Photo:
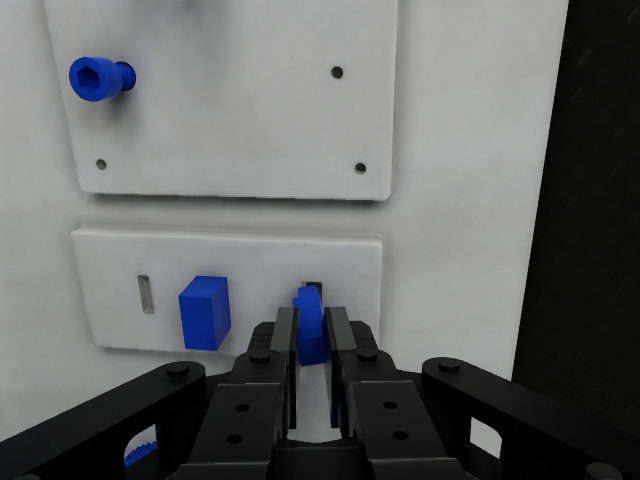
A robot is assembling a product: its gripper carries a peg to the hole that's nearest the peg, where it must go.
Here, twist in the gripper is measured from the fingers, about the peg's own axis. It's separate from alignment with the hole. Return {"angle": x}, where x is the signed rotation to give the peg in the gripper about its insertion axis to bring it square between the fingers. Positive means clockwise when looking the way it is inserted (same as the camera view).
{"angle": 10}

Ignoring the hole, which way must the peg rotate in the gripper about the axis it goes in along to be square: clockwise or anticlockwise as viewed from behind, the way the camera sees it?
clockwise

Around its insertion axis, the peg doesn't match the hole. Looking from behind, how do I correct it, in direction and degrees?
Clockwise by 9°

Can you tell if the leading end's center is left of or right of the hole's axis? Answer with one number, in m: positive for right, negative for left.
0.0000
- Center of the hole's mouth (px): (311, 306)
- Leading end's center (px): (311, 308)
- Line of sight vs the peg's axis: 30°
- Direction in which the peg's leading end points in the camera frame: [-0.03, -0.37, 0.93]
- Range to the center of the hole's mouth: 17.8 cm
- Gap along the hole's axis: 0.0023 m
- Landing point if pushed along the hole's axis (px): (312, 305)
